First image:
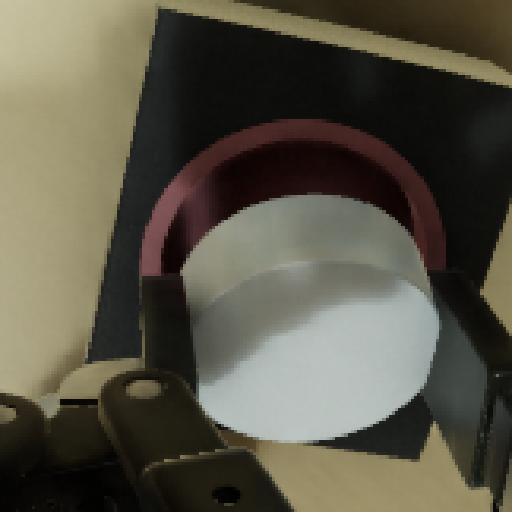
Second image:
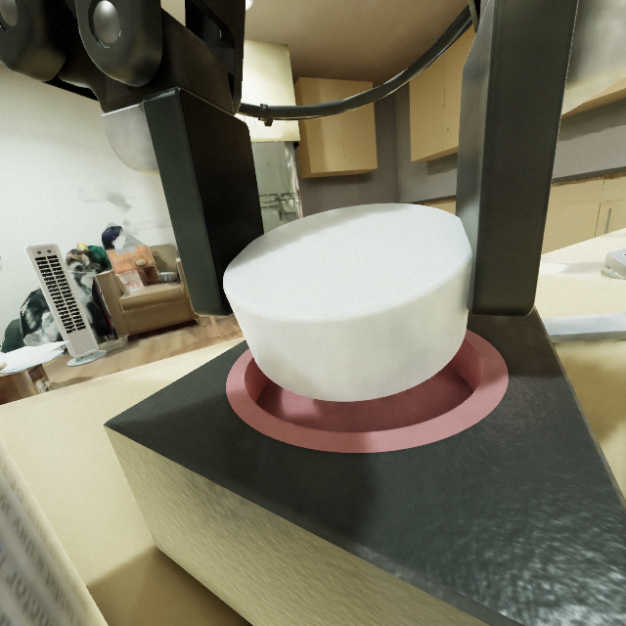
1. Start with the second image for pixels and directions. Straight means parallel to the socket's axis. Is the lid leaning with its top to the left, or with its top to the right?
Top to the left
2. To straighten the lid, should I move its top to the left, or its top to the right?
Top to the right
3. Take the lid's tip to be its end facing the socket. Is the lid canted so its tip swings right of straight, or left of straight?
Right
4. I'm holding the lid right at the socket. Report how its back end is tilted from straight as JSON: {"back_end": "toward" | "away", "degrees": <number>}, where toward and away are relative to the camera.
{"back_end": "toward", "degrees": 18.0}
